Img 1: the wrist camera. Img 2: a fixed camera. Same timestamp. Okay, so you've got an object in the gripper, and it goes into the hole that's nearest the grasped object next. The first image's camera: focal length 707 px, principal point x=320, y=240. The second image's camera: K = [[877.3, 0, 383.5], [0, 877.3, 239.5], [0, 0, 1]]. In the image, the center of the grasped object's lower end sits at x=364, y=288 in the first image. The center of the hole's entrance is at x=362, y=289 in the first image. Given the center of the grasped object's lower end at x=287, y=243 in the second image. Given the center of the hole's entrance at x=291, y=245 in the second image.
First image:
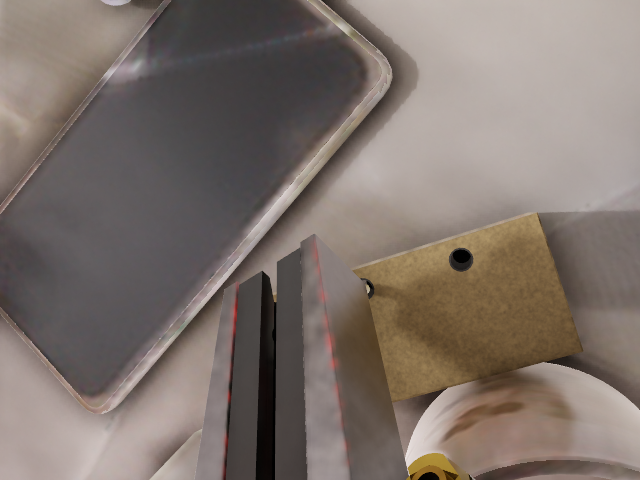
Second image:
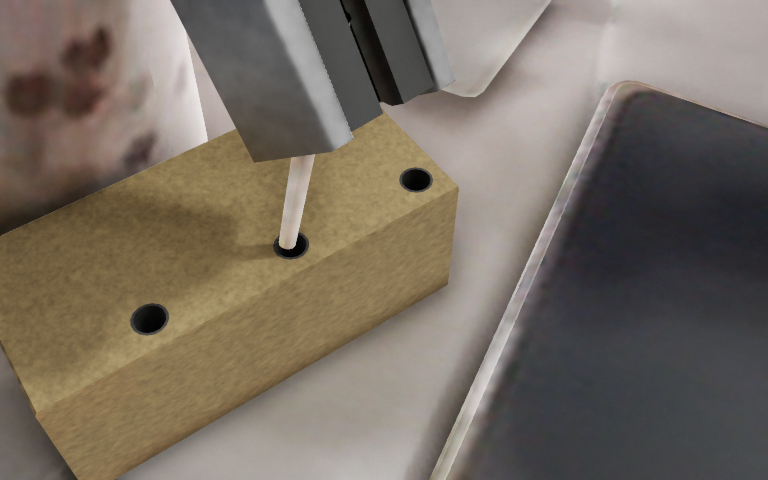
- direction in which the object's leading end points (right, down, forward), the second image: [-0.19, 0.75, 0.64]
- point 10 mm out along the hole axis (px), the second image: x=287, y=212

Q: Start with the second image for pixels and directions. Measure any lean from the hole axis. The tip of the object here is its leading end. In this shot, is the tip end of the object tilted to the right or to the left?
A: It's tilted to the left.
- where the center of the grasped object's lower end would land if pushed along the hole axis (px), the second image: x=287, y=247
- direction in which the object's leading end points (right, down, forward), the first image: [0.42, -0.17, 0.89]

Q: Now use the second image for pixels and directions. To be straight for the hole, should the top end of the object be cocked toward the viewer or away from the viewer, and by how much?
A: Toward the viewer, 10°

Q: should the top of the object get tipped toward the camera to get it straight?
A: yes
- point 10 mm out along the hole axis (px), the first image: x=357, y=293
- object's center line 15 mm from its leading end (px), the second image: x=297, y=181
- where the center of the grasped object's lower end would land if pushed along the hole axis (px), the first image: x=365, y=288

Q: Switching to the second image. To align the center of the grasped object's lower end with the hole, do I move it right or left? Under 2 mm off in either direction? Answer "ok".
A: ok

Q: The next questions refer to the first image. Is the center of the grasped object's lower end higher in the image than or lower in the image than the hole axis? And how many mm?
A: 0.4 mm higher
